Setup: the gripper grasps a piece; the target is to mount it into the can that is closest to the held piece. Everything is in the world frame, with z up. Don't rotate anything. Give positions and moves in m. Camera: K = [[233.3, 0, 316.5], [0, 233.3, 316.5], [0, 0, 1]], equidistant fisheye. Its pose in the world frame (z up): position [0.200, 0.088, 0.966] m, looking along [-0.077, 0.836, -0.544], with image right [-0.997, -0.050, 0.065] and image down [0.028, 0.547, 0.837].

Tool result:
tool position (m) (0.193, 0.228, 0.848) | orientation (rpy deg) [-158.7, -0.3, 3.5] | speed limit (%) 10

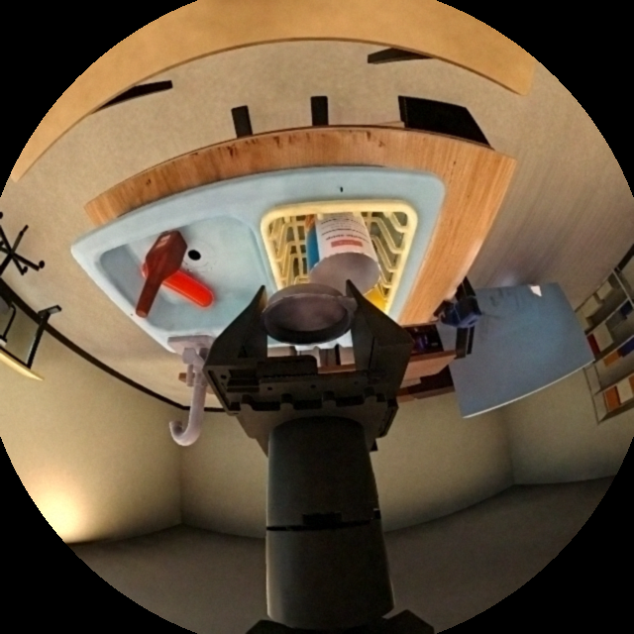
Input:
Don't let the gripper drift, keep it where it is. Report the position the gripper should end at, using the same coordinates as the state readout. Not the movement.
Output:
(0.193, 0.228, 0.848)
